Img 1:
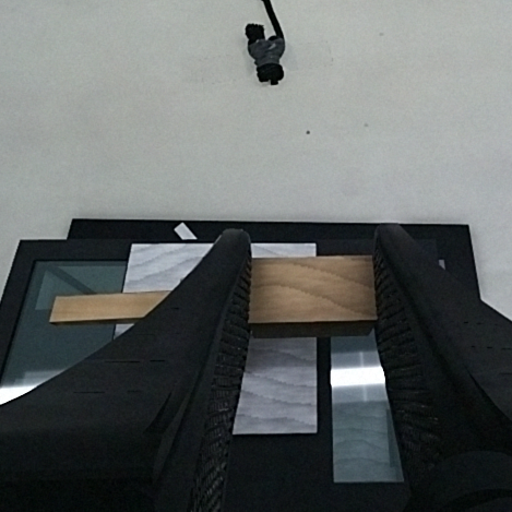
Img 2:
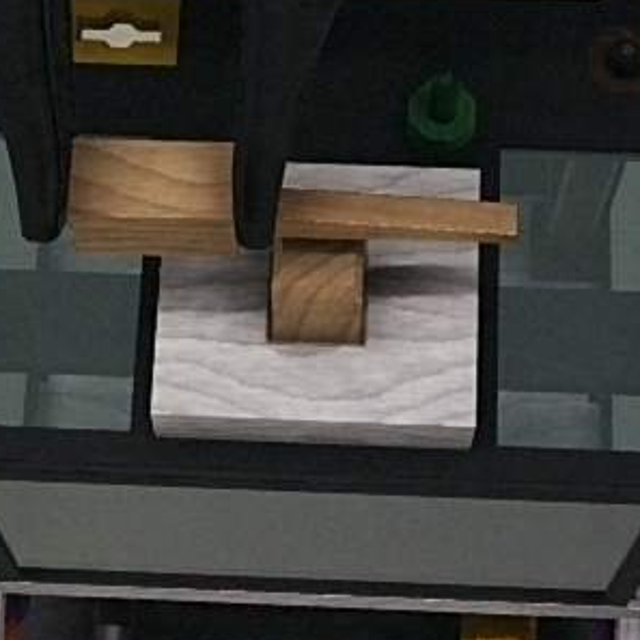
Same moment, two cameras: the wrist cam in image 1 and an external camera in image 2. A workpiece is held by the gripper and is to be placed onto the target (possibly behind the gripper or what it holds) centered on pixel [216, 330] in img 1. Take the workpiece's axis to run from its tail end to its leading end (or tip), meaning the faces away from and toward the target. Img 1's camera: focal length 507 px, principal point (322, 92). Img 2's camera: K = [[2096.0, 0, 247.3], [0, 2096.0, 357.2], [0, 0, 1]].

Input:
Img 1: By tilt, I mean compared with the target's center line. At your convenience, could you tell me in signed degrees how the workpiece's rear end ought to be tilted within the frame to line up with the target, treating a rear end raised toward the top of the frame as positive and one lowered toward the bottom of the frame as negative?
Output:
-2°
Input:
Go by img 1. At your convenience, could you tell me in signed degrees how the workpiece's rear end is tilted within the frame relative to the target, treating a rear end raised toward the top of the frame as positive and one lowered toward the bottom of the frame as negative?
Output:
+2°
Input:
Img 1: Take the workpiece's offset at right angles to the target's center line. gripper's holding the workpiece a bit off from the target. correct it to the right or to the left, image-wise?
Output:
to the left
